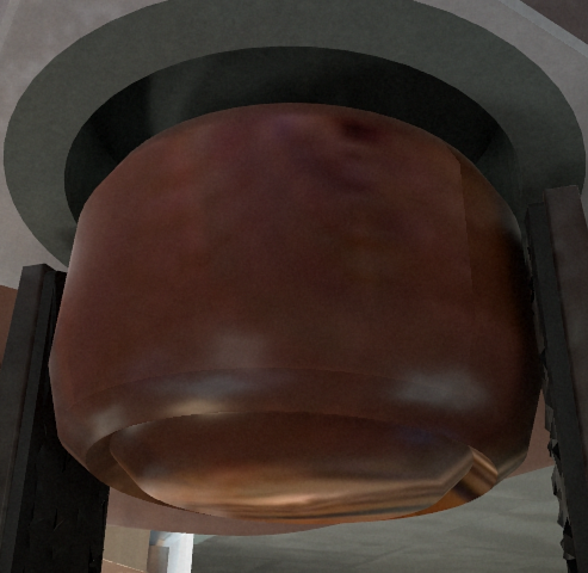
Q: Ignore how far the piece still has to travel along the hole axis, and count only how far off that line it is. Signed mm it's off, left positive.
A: -1.1 mm
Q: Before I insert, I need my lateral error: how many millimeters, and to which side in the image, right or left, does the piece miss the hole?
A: 1.1 mm, right
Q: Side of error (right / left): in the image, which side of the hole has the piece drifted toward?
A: Right
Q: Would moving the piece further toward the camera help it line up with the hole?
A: Yes
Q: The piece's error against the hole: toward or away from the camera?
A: Away
